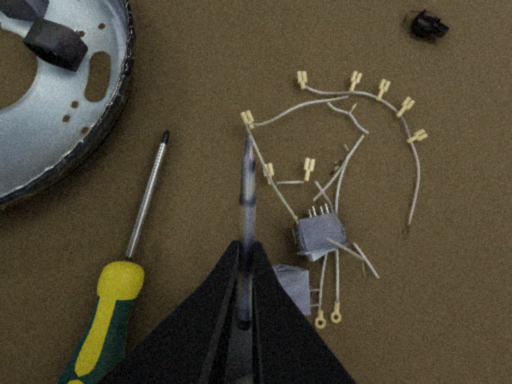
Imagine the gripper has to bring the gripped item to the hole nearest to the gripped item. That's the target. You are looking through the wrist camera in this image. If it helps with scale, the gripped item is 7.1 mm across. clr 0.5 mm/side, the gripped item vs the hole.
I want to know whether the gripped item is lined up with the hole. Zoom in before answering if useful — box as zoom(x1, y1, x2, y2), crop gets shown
zoom(190, 250, 290, 350)
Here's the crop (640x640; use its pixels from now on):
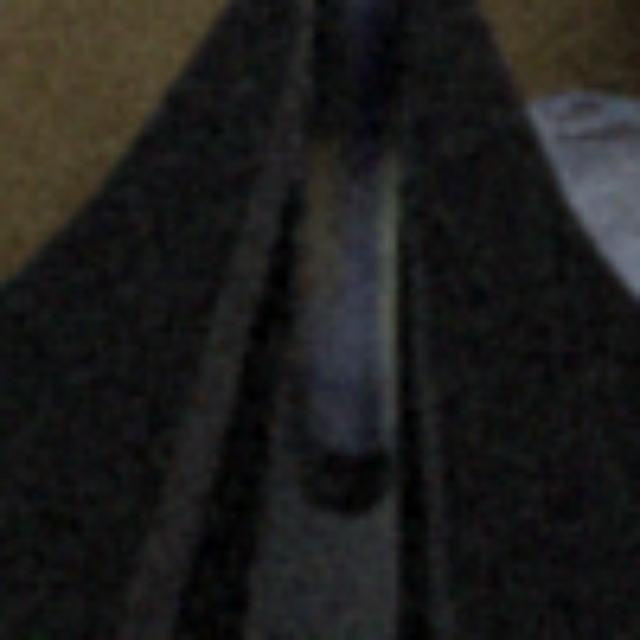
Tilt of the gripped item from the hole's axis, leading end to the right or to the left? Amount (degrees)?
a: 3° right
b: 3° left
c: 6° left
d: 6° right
d
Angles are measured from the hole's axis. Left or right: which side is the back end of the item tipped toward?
Left
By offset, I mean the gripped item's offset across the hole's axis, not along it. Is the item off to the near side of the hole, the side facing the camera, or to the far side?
far
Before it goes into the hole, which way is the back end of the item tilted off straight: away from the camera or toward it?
The back end is tilted 2° toward the camera.
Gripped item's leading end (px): x=352, y=421
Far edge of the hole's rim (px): x=350, y=424
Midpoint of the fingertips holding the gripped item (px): x=361, y=4
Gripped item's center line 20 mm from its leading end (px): x=356, y=239
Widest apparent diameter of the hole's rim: 102 px
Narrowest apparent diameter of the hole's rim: 90 px
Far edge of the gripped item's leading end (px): x=358, y=384
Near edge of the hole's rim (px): x=335, y=515
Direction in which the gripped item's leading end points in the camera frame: [-0.03, 0.91, 0.41]
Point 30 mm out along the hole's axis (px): x=392, y=181
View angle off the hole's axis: 38°
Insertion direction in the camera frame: [-0.14, 0.91, 0.39]
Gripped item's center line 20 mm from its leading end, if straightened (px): x=383, y=236
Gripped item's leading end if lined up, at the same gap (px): x=346, y=450
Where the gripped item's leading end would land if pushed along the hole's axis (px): x=349, y=439
